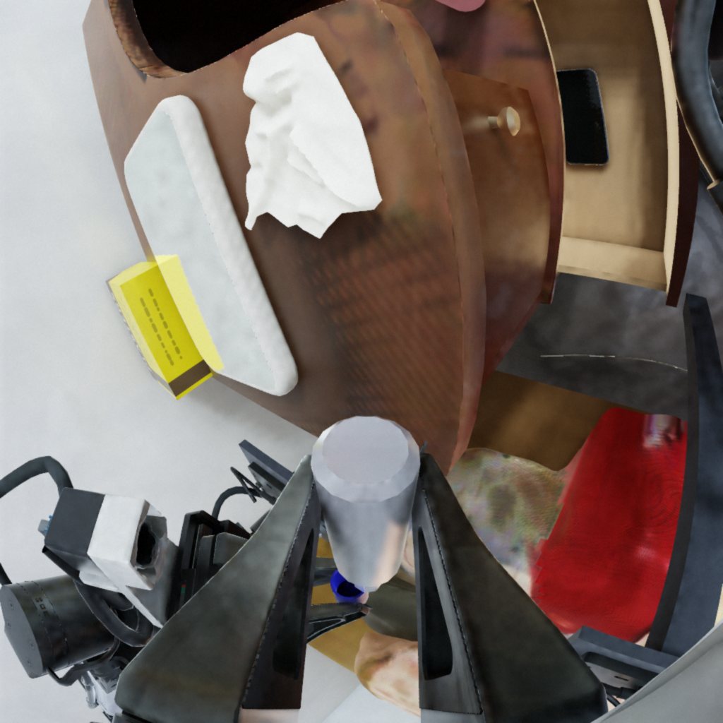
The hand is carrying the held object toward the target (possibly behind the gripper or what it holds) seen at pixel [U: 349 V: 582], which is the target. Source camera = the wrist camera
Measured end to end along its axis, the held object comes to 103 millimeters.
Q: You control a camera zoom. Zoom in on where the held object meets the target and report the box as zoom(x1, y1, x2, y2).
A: zoom(310, 520, 430, 640)
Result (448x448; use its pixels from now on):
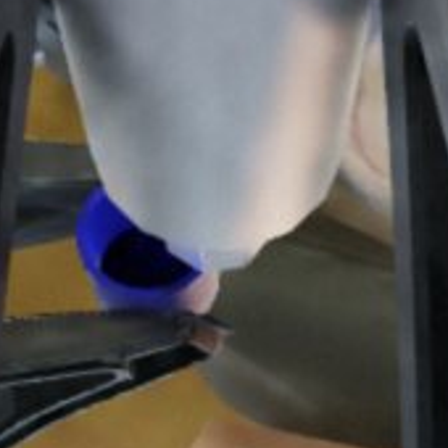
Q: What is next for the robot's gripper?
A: Shift the held object 8.7 mm left and 1.1 mm away from the camera. Then push it straight in.
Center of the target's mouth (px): x=146, y=234
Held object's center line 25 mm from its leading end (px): x=213, y=158
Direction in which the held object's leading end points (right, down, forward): [0.02, 0.77, 0.63]
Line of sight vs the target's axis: 17°
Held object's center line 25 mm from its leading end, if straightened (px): x=213, y=157
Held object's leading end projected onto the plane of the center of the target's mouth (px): x=216, y=234
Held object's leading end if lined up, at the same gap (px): x=143, y=222
